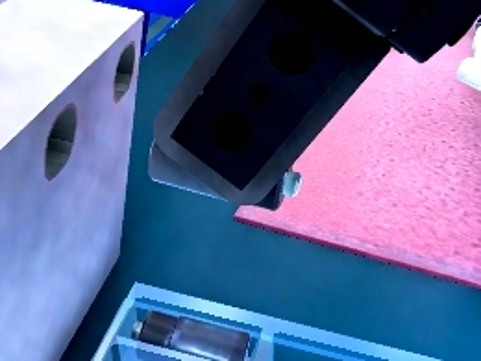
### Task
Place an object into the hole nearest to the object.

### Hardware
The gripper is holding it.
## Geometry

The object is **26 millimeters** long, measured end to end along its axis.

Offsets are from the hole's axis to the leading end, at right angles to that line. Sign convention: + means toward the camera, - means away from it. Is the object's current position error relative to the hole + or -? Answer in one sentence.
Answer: The error is -.
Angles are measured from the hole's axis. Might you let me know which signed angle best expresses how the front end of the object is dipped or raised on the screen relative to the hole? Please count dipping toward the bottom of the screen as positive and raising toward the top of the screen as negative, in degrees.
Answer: -2.0°
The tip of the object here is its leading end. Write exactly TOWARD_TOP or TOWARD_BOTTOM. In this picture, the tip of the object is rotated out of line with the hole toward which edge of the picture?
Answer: TOWARD_TOP
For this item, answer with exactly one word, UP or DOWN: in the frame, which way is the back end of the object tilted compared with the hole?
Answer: DOWN
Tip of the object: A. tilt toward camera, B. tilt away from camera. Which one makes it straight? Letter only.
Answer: A
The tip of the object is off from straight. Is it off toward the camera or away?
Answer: away
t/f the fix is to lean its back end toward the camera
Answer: false
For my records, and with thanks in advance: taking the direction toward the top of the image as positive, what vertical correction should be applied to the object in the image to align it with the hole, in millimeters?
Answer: -3 mm
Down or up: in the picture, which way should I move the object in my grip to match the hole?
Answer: down
